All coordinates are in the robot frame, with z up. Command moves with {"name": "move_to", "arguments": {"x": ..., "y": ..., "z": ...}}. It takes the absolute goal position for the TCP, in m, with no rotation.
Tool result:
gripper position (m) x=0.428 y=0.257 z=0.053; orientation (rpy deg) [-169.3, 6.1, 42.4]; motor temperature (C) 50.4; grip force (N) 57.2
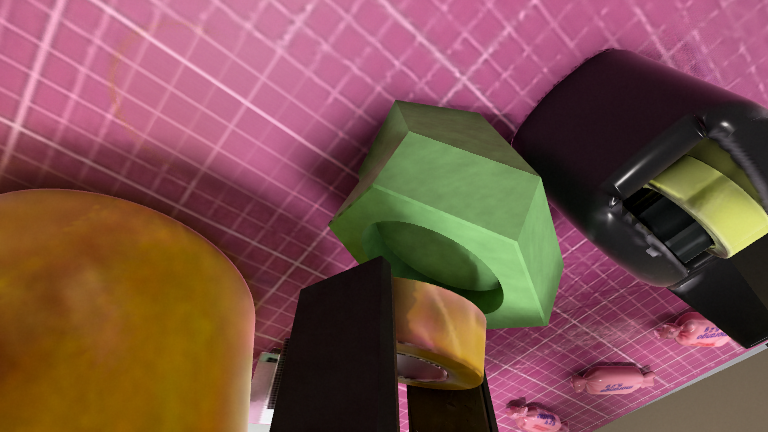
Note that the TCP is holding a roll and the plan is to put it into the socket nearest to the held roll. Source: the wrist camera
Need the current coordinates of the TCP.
x=0.428 y=0.257 z=0.053
